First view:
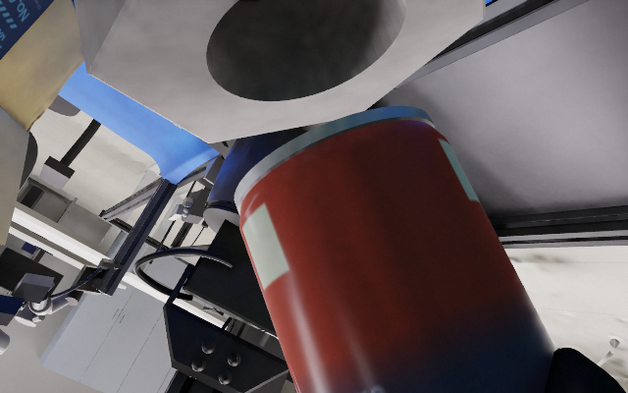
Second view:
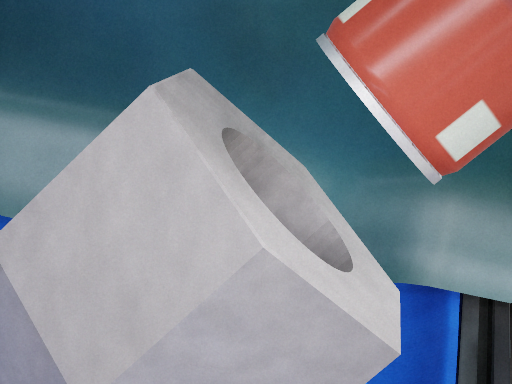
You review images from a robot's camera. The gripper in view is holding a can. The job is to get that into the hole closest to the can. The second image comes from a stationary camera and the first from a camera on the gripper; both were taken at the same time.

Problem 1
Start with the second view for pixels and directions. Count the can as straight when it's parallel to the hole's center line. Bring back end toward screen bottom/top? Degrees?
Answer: Toward screen top, 3.0°
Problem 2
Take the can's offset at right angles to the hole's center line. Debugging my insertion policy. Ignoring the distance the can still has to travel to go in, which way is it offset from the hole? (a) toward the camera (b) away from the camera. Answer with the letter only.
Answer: a
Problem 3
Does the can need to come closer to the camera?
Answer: No.
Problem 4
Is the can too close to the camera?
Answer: Yes.
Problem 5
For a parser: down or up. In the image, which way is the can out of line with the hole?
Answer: up
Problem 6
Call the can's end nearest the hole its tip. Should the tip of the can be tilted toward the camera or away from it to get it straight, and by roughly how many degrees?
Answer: Away from the camera, 3.5°
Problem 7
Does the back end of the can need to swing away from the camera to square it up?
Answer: No
